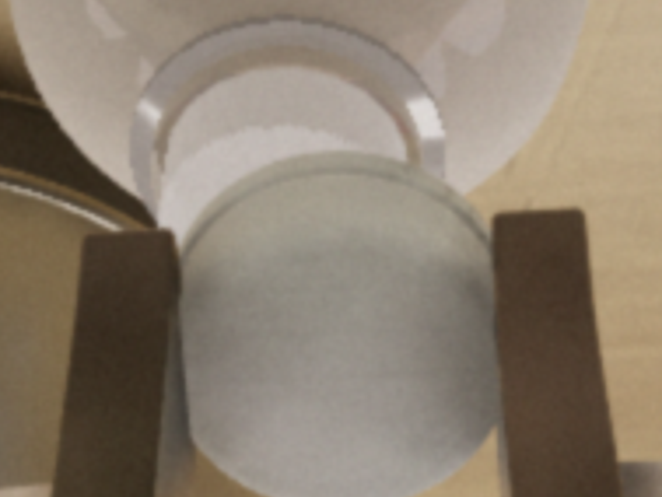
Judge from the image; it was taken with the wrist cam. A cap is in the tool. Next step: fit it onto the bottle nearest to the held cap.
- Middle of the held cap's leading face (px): (339,302)
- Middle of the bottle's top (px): (283,229)
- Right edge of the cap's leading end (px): (510,309)
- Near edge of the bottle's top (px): (286,125)
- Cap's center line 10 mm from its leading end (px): (338,367)
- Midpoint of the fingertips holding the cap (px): (339,325)
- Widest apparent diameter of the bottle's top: 250 px
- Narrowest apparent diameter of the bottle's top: 197 px
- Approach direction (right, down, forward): [0.03, -0.66, 0.75]
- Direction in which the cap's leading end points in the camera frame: [0.02, -0.54, 0.84]
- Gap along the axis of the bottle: 13.7 mm
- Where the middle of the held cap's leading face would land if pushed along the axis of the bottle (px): (341,202)
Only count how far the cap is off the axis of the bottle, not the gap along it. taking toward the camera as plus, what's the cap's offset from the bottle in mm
+3.3 mm
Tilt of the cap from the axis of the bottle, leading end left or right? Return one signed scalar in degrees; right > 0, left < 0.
-0.4
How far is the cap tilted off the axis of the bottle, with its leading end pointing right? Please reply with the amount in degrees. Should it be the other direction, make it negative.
-0.4
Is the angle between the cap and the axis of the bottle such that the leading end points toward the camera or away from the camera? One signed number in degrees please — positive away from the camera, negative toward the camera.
9.1
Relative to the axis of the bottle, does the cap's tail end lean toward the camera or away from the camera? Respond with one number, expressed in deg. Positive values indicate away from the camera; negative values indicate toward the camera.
-9.1
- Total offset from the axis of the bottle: 6.0 mm
